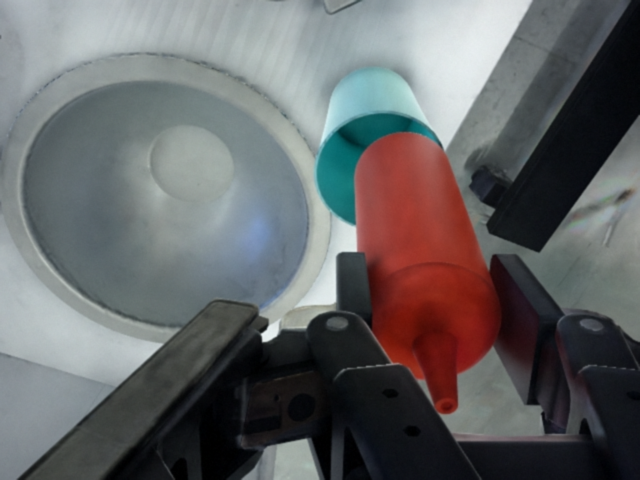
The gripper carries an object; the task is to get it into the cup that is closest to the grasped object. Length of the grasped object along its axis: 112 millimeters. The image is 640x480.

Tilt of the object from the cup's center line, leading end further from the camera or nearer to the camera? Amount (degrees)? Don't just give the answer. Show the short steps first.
If it were straight, the object would be seen about 27° from end-on
It's seen about 26° from end-on
Its back end leans 27 - 26 = 1° nearer to the camera, so its leading end points further from the camera
So: 1° further
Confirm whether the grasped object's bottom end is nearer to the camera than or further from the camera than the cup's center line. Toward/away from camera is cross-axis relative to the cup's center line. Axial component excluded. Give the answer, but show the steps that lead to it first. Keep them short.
Leading end at (402, 175), cup at (380, 174)
Gap along the axis ≈ 5.3 mm
Pushed straight in, it lands at (400, 168)
Its miss has a component of 1.6 px nearer to the camera
Scale that way ≈ 2.45 px/mm
Offset = 1.6 / 2.45 = 0.7 mm
So: nearer
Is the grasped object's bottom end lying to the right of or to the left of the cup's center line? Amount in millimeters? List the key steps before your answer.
Leading end at (402, 175), cup at (380, 174)
Gap along the axis ≈ 5.3 mm
Pushed straight in, it lands at (400, 168)
Its miss has a component of 20.9 px to the right
Scale that way ≈ 2.75 px/mm
Offset = 20.9 / 2.75 = 7.6 mm
So: 7.6 mm right
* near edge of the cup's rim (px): (370, 114)
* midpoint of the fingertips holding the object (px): (423, 285)
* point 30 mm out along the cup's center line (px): (385, 214)
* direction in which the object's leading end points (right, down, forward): [0.03, -0.52, 0.85]
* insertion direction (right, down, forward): [0.02, -0.53, 0.85]
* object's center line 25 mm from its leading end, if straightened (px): (408, 209)
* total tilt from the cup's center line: 1°
